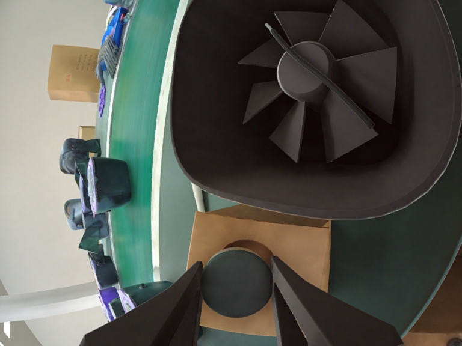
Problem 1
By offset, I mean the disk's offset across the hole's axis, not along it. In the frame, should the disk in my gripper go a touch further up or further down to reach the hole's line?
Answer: up

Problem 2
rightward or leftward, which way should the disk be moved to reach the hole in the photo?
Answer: rightward

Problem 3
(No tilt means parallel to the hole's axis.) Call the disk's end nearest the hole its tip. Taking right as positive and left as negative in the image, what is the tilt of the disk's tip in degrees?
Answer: -5°

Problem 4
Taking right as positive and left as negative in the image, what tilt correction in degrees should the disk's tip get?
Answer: 5°
